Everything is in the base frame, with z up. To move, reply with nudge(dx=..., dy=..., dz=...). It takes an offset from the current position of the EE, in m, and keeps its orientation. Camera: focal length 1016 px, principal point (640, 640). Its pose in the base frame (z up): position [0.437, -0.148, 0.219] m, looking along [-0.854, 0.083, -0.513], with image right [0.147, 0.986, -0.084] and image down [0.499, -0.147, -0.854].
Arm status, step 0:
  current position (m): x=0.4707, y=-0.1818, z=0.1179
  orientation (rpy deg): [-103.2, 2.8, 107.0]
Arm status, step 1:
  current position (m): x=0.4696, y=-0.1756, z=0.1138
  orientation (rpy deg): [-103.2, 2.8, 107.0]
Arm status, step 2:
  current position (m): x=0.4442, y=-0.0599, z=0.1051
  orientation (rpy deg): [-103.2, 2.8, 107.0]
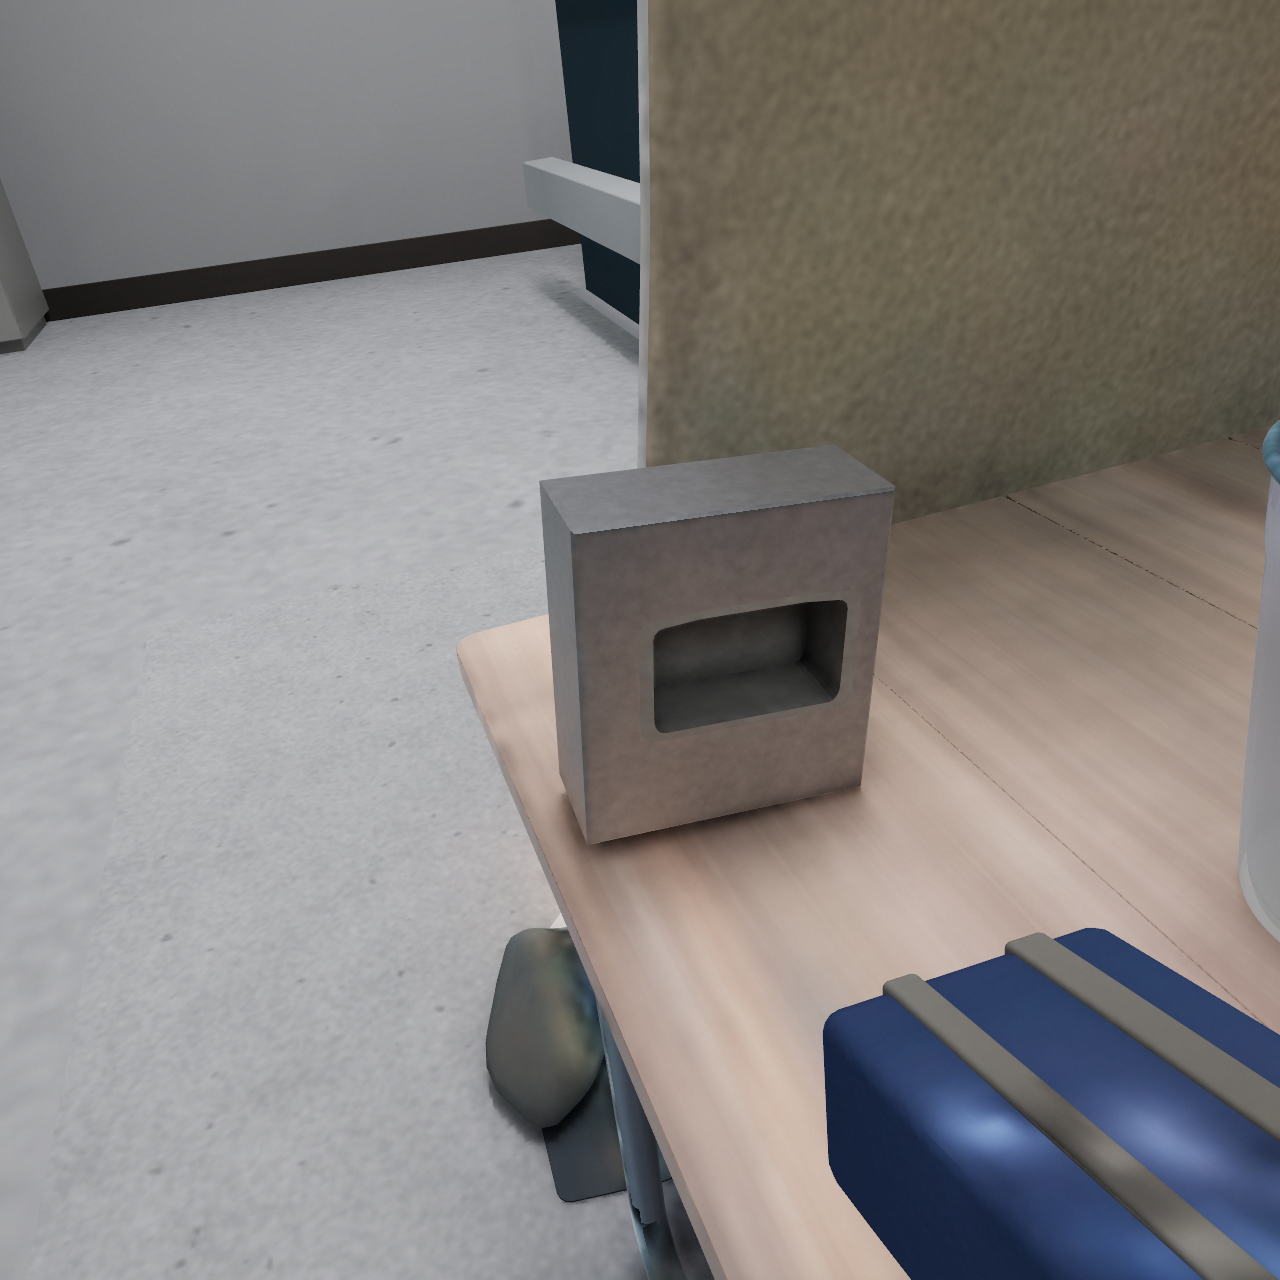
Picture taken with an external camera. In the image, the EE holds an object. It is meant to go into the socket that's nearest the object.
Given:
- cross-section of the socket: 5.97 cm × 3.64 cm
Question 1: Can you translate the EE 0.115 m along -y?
nudge(dx=0.0000, dy=-0.1150, dz=0.0000)
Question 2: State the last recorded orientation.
[-103.2, 2.8, 107.0]
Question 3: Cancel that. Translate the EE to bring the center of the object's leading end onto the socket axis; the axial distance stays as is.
nudge(dx=-0.0028, dy=0.0182, dz=-0.0110)
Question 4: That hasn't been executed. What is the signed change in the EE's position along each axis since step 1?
x=-0.0254, y=0.1157, z=-0.0087
